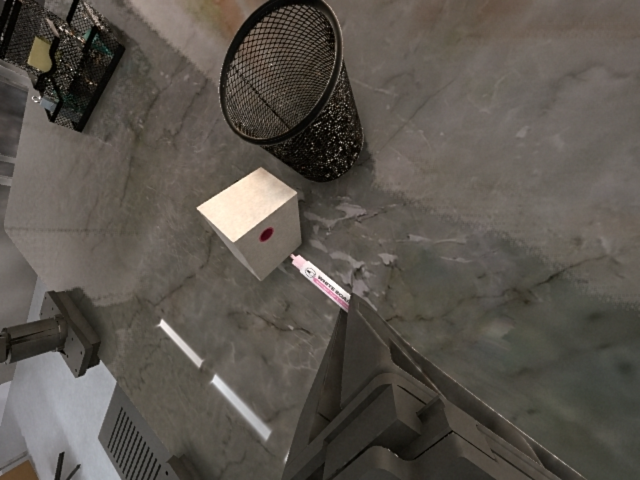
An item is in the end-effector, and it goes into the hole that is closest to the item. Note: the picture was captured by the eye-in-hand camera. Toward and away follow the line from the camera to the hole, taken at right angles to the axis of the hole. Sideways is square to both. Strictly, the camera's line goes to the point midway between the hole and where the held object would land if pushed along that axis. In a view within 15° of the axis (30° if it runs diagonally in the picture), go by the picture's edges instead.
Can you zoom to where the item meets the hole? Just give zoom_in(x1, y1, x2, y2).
zoom_in(250, 200, 350, 300)
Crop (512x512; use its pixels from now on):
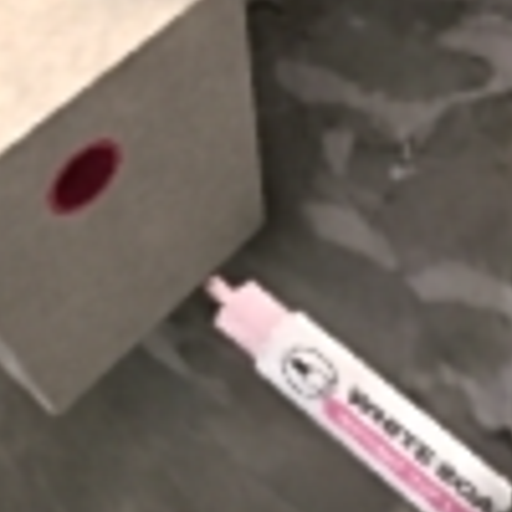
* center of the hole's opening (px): (85, 177)
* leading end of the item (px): (206, 279)
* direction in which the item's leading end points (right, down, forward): [-0.76, -0.58, 0.29]
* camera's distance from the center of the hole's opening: 15.7 cm
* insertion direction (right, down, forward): [-0.76, -0.58, 0.31]
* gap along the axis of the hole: 25.2 mm
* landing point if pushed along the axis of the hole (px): (90, 180)
